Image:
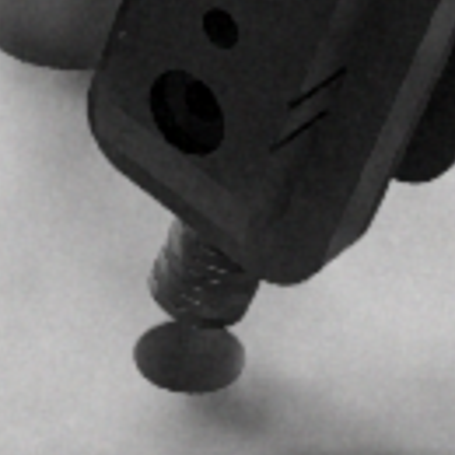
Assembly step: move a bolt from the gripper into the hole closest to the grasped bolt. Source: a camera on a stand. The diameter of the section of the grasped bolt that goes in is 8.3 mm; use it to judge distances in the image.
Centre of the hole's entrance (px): [190, 355]

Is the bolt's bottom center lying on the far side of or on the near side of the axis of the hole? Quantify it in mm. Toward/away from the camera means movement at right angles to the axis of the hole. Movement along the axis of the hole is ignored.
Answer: 0.2 mm to the near side

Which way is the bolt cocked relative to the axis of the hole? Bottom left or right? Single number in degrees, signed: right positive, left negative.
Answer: -16

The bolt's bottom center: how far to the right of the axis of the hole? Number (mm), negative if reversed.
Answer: 0.3
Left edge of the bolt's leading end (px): [147, 279]
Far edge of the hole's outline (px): [192, 319]
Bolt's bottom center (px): [197, 293]
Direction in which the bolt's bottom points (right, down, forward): [-0.31, 0.77, 0.56]
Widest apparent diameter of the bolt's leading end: 104 px
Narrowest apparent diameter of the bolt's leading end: 69 px
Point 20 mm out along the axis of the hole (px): [201, 154]

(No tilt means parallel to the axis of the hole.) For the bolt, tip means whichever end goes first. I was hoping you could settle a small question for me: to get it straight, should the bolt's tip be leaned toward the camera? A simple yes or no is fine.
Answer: Yes

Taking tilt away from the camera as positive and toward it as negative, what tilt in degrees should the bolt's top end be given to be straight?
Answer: +5°
